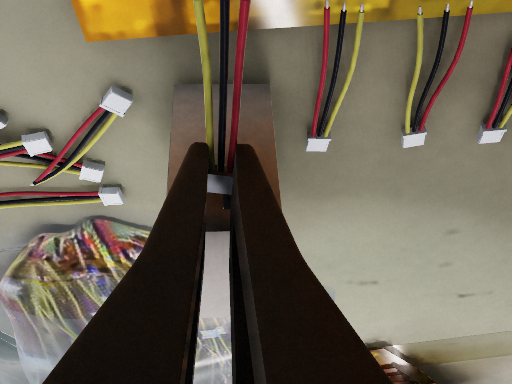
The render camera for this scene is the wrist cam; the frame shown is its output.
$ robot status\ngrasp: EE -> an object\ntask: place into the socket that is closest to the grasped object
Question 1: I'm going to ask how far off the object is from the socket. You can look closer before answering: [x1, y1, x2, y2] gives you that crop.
[150, 80, 330, 260]
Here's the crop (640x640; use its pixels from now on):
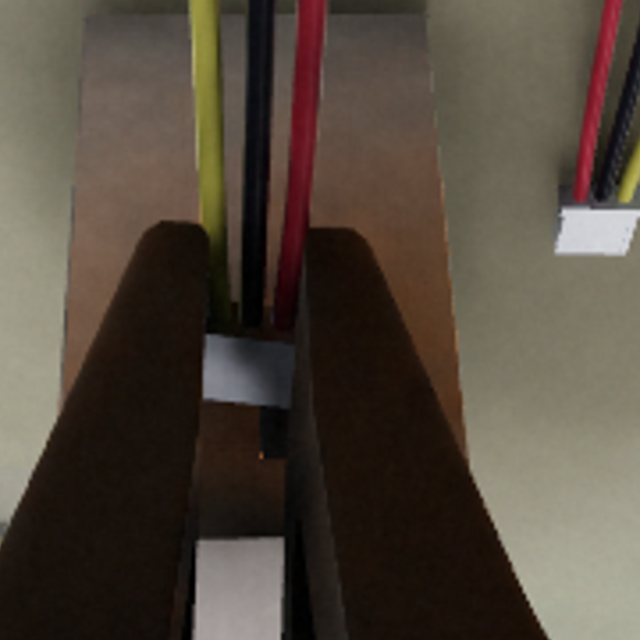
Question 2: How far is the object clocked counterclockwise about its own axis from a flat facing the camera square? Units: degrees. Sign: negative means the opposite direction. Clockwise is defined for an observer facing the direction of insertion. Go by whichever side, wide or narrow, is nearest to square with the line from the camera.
-3
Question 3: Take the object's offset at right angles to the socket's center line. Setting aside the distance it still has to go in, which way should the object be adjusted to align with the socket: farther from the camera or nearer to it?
Farther
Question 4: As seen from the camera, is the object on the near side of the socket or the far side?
near
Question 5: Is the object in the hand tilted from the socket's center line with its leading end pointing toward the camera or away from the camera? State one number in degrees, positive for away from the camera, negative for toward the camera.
0
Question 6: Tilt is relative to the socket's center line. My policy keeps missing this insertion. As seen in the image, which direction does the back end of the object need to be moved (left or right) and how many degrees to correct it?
Left, 4 degrees
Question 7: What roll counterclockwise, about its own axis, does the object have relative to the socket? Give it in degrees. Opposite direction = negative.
-7
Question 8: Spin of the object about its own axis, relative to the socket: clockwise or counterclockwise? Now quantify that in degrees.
Clockwise, 7°
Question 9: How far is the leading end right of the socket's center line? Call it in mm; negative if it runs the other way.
-5
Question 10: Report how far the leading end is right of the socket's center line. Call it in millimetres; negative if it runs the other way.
-5
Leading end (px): (246, 388)
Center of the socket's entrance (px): (329, 427)
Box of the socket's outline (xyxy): [258, 396, 402, 459]
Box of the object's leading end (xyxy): [190, 364, 301, 413]
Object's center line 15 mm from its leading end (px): (259, 215)
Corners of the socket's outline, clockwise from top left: (258, 398), (397, 396), (402, 456), (259, 459)
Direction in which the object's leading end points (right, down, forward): [-0.10, 0.60, 0.80]
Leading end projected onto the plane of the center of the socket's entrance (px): (248, 446)
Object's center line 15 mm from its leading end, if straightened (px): (240, 215)
